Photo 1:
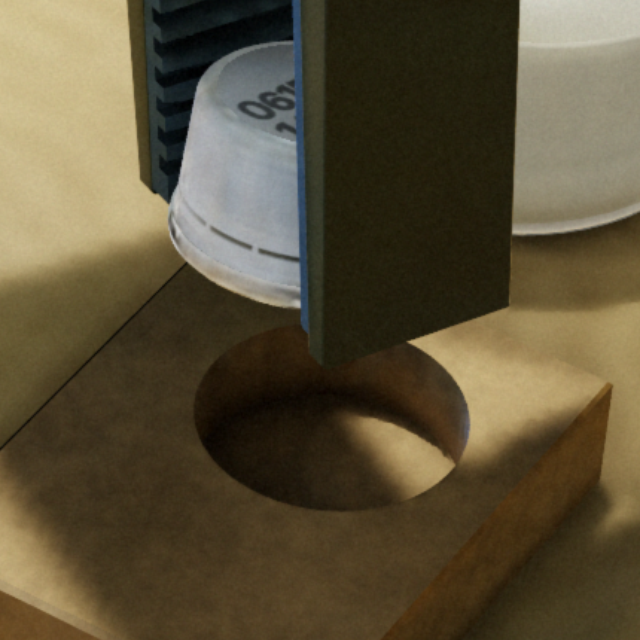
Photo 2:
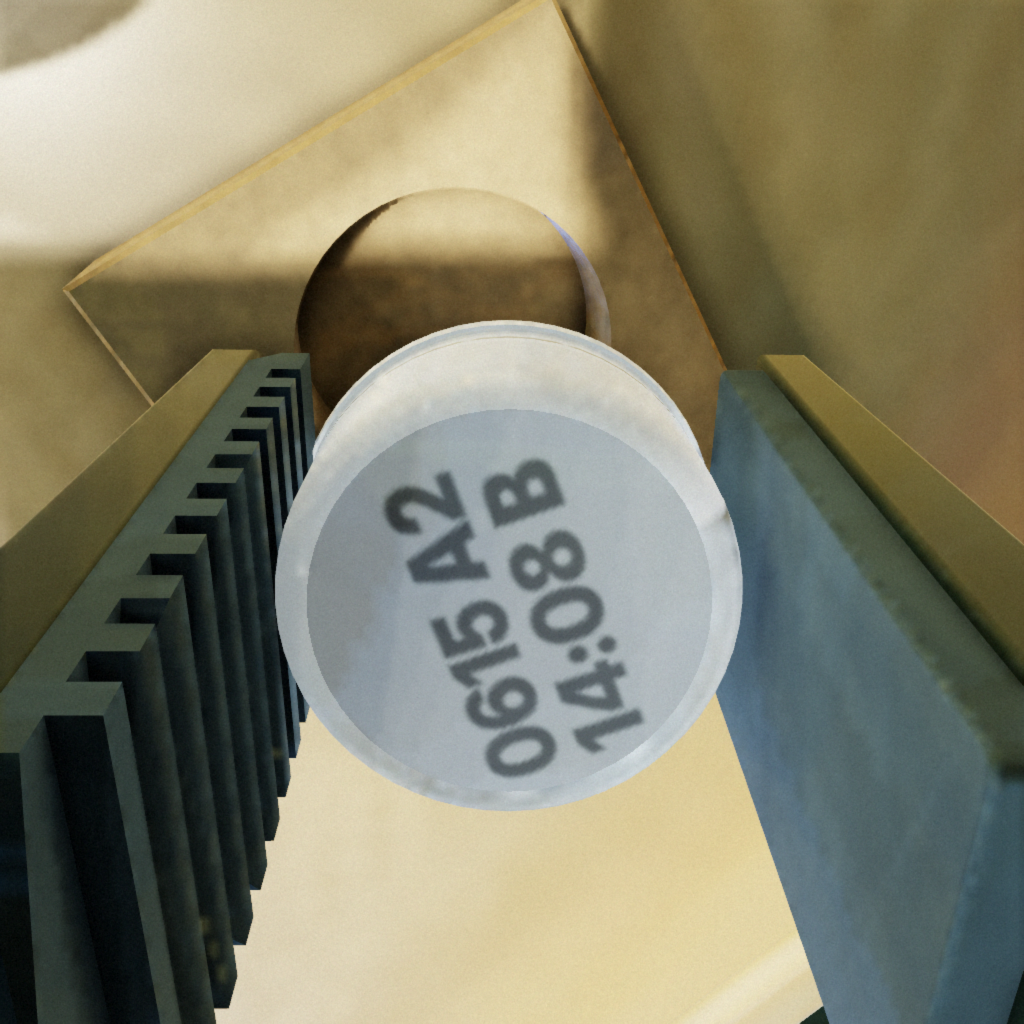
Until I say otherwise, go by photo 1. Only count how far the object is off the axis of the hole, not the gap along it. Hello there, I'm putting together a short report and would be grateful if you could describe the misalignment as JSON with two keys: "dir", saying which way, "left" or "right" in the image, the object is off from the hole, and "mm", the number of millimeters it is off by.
{"dir": "left", "mm": 4.7}

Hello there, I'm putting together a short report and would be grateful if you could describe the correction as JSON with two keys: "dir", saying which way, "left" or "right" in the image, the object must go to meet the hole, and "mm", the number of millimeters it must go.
{"dir": "right", "mm": 4.7}

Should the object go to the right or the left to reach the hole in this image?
The right

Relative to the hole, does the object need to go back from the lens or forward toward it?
Back from the lens, 3.8 mm.

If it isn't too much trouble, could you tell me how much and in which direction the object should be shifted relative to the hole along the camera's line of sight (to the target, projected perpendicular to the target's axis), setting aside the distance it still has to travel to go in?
3.8 mm away from the camera

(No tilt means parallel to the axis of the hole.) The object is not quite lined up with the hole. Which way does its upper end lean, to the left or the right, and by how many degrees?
To the right, 3°

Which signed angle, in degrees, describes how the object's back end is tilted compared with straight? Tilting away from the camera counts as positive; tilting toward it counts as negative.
+12°
